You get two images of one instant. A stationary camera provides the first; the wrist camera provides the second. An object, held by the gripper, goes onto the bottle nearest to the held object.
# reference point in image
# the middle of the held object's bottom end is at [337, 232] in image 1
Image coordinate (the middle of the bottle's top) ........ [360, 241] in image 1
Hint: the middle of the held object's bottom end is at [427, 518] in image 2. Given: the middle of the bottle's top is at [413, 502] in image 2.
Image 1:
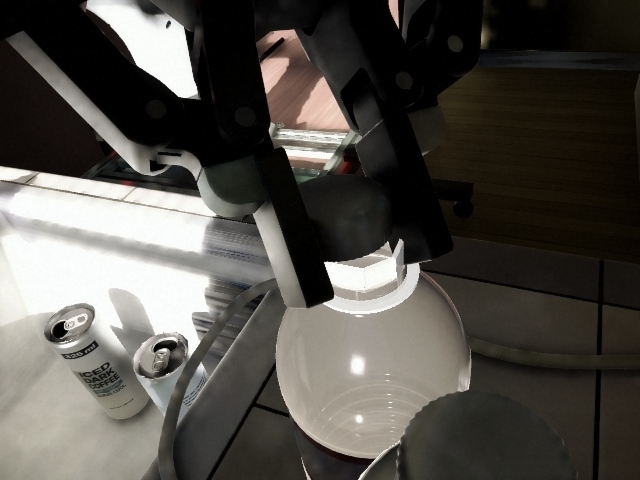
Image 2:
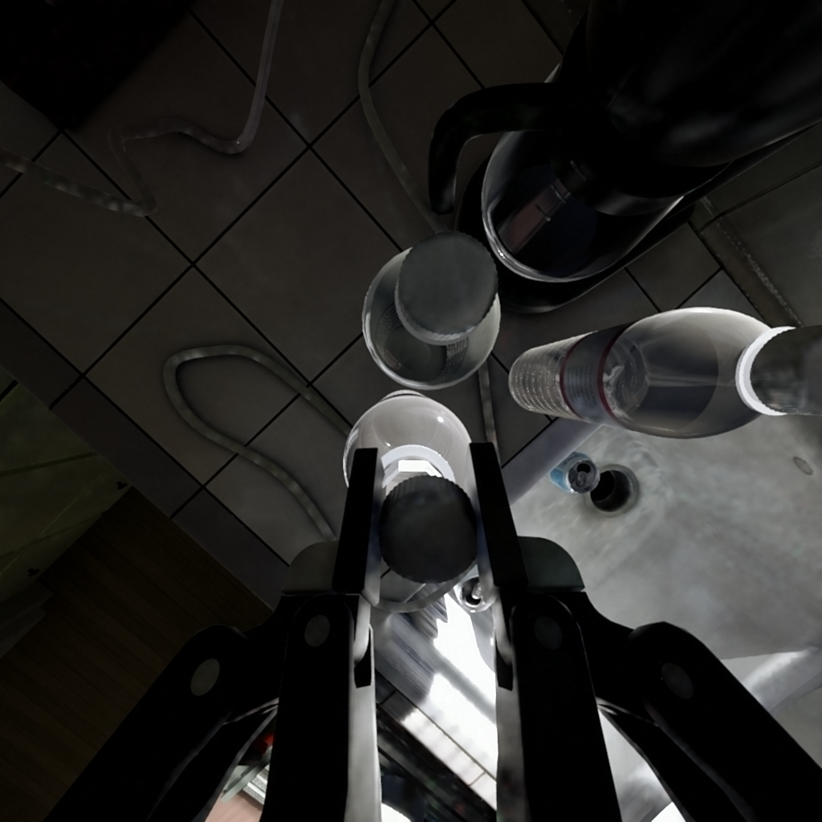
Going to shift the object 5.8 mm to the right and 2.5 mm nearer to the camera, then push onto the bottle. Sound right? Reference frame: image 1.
Not yet. Tilt the object's rear end 7.0° nearer to the camera, pivoting on its leading end. Then make that move, and push it straight on.
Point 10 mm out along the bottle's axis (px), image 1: [357, 211]
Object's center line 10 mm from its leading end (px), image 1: [334, 200]
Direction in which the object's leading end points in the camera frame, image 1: [0.10, 0.85, 0.52]
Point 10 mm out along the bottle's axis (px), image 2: [414, 517]
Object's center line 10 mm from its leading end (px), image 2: [428, 538]
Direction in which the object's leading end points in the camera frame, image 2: [0.03, -0.20, 0.98]
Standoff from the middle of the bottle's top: 2.0 mm
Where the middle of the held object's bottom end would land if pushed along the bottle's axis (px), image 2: [426, 514]
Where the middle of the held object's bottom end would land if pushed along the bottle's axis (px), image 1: [338, 238]
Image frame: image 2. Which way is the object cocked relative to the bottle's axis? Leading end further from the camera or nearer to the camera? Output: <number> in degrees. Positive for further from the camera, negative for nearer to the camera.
-5.3
